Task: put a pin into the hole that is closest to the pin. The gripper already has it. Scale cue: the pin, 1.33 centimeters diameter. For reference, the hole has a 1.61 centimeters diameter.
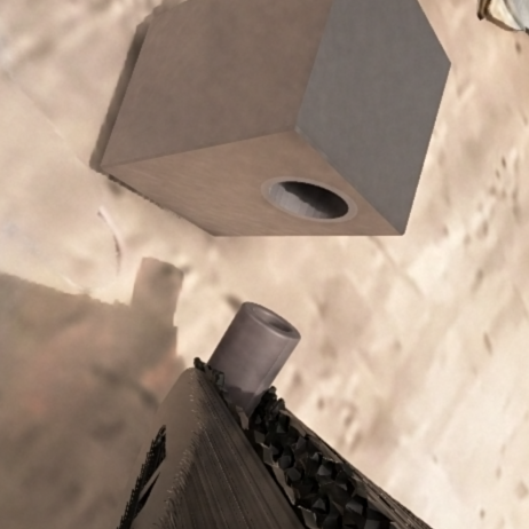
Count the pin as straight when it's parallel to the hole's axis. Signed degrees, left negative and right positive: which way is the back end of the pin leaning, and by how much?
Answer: -15°
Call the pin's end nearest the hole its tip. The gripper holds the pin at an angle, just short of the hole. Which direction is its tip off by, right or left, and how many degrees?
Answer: Right, 15 degrees
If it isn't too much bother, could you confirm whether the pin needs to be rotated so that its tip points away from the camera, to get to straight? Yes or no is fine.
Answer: Yes
